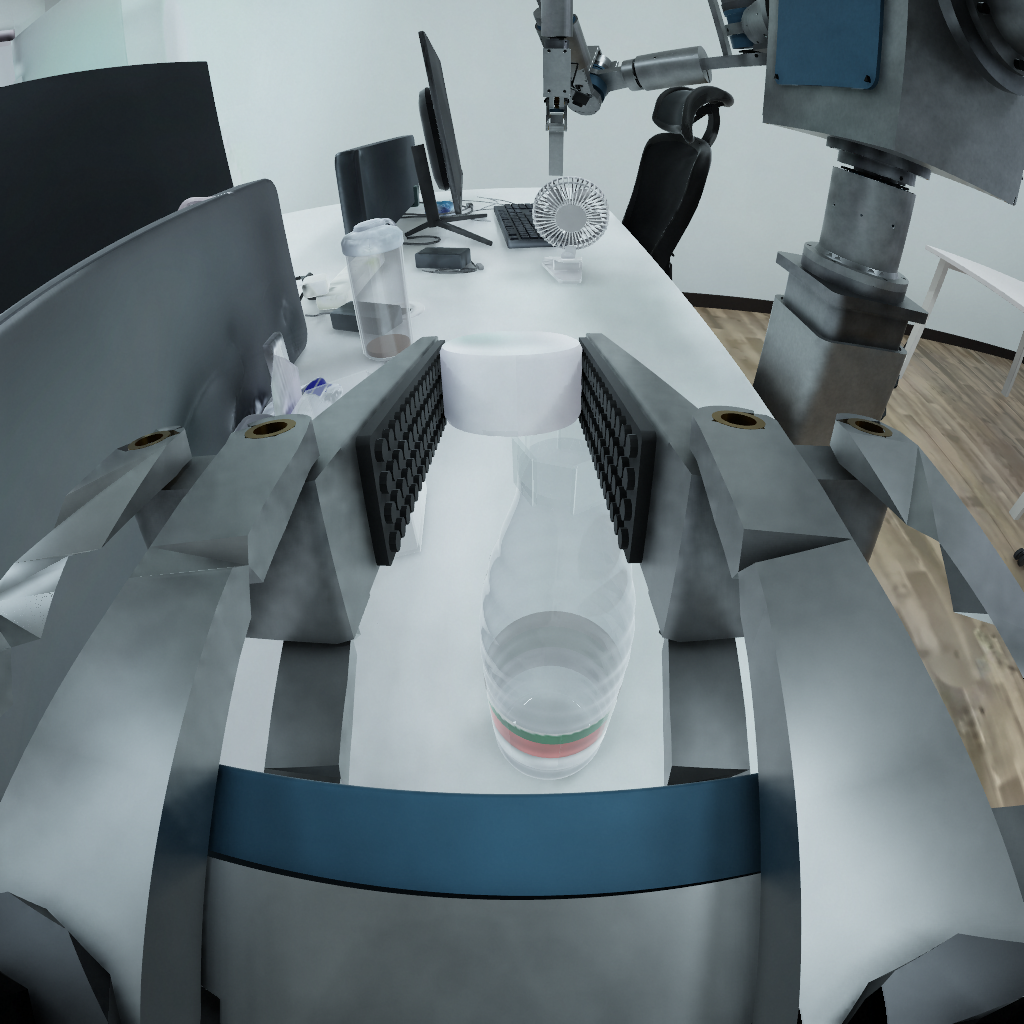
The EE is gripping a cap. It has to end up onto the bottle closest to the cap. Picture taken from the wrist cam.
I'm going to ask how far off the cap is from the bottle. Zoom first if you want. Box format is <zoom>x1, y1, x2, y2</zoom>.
<zoom>390, 260, 720, 590</zoom>
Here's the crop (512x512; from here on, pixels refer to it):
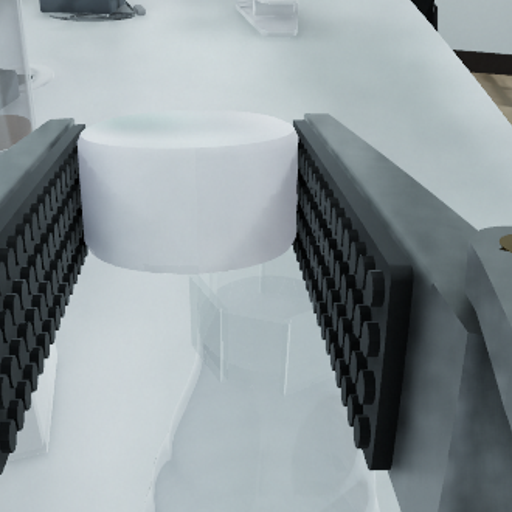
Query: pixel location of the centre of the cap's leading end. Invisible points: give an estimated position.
(190, 242)
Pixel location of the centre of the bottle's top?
(274, 269)
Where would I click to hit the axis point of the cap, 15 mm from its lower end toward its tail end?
(188, 149)
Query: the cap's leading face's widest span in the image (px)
208 px
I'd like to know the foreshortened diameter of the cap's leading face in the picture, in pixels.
64 px
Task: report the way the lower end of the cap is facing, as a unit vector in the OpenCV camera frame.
[0.02, 0.88, 0.48]
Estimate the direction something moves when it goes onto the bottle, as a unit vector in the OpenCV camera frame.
[0.03, 0.71, 0.70]
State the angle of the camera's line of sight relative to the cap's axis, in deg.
72 degrees
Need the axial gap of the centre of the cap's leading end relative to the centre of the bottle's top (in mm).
6 mm
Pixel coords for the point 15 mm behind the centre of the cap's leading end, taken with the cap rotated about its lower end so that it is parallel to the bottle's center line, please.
(187, 159)
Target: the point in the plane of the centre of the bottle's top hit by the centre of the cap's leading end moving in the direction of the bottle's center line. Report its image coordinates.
(191, 272)
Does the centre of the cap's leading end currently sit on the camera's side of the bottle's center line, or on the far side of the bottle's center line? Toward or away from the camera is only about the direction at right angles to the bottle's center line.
camera's side
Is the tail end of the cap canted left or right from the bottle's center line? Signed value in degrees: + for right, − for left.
-1
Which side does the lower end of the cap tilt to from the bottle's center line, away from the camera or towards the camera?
towards
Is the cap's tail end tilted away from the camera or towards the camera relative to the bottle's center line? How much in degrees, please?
away, 16 degrees
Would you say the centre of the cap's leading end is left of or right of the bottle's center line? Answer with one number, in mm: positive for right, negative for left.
-13
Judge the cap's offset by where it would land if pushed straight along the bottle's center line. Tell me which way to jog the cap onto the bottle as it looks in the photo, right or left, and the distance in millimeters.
Right, 13 millimeters
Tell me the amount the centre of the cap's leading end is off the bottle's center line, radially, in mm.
14 mm
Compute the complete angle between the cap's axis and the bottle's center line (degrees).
16 degrees
